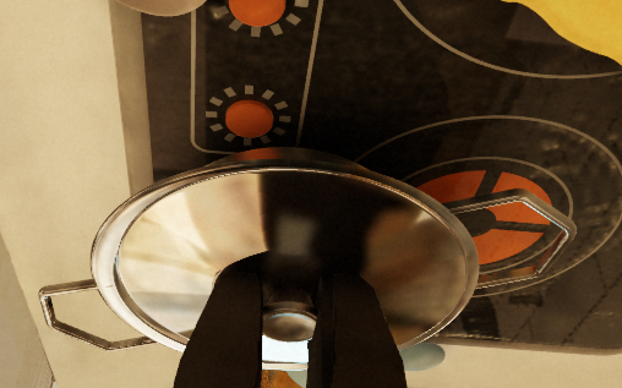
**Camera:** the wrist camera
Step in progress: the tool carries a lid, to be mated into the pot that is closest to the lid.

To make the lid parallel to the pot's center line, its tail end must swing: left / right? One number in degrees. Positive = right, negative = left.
1
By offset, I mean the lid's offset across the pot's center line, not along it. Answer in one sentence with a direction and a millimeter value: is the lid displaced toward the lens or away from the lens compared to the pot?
It is displaced 18.5 mm toward the lens.
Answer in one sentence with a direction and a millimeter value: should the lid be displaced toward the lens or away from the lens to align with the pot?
It should be displaced 18.5 mm away from the lens.
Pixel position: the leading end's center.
(291, 280)
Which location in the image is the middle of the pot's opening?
(285, 288)
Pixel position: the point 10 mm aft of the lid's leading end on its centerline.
(289, 317)
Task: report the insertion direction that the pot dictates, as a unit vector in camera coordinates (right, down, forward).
[0.02, -0.75, 0.67]
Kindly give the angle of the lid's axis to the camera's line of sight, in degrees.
58°
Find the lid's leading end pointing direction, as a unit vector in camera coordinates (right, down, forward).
[0.04, -0.74, 0.68]
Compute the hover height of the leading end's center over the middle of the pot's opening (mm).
9.0 mm
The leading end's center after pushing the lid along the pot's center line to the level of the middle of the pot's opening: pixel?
(292, 249)
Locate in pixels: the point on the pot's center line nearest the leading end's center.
(284, 318)
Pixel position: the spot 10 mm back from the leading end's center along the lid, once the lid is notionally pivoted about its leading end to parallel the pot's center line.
(290, 317)
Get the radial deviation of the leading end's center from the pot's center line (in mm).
18.6 mm
